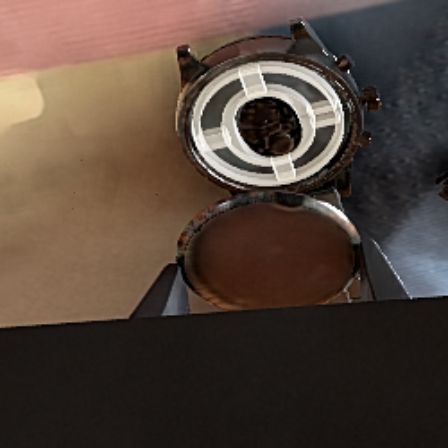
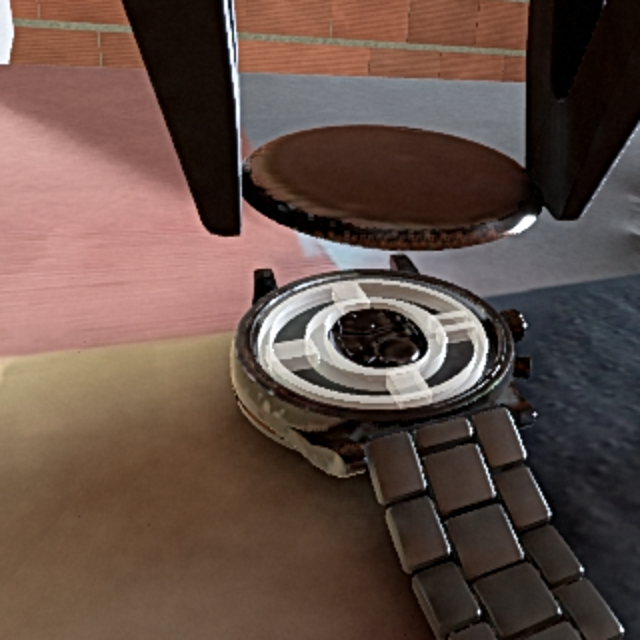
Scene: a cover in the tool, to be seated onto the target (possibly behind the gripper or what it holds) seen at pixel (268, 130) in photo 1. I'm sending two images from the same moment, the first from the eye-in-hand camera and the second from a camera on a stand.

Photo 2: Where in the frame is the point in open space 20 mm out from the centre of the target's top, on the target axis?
[386, 219]

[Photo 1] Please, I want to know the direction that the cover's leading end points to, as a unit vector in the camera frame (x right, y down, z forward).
[-0.07, -0.61, 0.79]

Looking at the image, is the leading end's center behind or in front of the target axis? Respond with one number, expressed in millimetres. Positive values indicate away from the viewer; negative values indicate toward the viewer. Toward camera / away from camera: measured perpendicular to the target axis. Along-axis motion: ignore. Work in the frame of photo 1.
10.3

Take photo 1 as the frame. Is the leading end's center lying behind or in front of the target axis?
behind

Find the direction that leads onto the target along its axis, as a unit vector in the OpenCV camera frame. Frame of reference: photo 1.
[-0.08, -0.59, 0.80]

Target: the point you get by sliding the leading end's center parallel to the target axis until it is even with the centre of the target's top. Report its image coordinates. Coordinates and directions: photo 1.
[268, 164]

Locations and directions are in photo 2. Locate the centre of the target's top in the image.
[377, 331]

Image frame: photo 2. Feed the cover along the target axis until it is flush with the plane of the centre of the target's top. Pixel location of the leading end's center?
[382, 369]

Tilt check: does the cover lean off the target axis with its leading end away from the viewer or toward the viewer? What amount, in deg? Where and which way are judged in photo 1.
toward, 1 degree

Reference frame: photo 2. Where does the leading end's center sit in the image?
[397, 186]

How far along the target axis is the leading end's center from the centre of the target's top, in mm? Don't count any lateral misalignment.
29.5 mm

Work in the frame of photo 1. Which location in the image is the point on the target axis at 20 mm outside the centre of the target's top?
[269, 188]

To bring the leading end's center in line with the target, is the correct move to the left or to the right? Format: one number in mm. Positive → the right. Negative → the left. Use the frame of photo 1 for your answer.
0.2

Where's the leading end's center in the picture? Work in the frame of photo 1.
[270, 254]

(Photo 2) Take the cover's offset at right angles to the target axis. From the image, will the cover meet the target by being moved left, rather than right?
Yes

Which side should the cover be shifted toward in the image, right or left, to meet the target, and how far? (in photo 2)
Left, 1.1 mm
